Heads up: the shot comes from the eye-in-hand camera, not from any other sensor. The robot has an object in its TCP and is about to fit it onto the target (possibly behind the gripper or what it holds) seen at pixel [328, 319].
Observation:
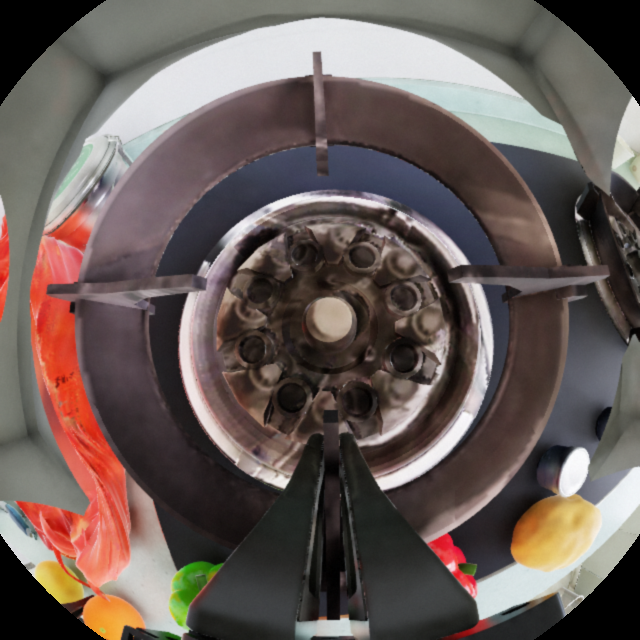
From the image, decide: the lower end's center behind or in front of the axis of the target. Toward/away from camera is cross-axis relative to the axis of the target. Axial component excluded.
behind
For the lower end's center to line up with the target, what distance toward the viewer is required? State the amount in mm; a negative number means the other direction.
4
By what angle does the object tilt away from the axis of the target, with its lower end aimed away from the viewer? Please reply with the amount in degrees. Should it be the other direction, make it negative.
5.9
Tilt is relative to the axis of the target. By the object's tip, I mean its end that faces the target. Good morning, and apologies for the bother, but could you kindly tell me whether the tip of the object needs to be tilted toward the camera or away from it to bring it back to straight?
Toward
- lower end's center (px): (328, 303)
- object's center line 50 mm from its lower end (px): (326, 269)
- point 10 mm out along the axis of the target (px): (328, 314)
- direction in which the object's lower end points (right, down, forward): [0.04, 0.15, 0.99]
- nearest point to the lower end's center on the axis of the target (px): (327, 311)
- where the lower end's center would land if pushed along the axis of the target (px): (329, 311)
